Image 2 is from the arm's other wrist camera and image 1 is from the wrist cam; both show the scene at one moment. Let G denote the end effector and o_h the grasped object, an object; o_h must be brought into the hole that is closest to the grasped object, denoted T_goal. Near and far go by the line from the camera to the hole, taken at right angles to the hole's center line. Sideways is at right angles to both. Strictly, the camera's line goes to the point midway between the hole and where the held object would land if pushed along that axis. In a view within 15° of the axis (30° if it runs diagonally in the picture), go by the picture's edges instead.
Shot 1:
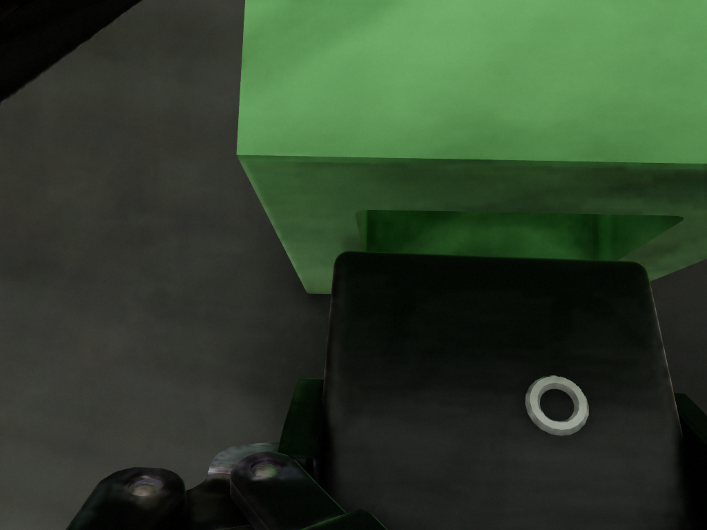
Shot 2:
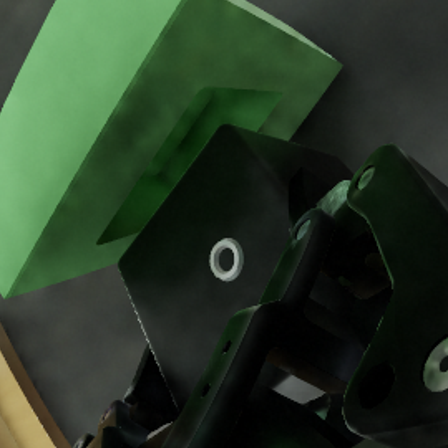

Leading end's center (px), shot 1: (475,323)
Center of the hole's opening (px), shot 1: (497,247)
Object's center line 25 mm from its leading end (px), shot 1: (480,409)
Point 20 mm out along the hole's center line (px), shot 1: (498,319)
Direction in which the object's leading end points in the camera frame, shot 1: [0.04, -0.83, 0.56]
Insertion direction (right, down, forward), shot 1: [0.02, -0.98, 0.19]
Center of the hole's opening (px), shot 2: (198,164)
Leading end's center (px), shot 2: (231,207)
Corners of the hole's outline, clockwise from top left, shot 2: (206,78), (284,93), (192,216), (93,246)
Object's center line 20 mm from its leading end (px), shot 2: (255,243)
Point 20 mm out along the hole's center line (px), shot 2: (232,197)
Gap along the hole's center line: 21 mm
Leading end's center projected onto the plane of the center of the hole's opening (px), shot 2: (196,173)
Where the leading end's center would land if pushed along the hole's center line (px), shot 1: (474,250)
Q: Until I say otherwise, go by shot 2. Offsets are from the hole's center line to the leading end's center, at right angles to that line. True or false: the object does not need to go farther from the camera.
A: True
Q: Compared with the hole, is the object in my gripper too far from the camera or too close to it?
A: It's too far from the camera.
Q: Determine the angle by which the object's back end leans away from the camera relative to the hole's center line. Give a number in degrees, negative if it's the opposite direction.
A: -21
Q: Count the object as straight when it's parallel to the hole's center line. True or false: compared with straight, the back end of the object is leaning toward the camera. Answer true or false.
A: true
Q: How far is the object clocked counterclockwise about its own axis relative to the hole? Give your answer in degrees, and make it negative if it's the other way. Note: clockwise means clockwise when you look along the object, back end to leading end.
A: 0
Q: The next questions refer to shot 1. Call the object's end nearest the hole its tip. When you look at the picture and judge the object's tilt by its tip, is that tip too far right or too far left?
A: The tip is too far left.
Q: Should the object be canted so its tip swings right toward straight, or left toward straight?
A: Right
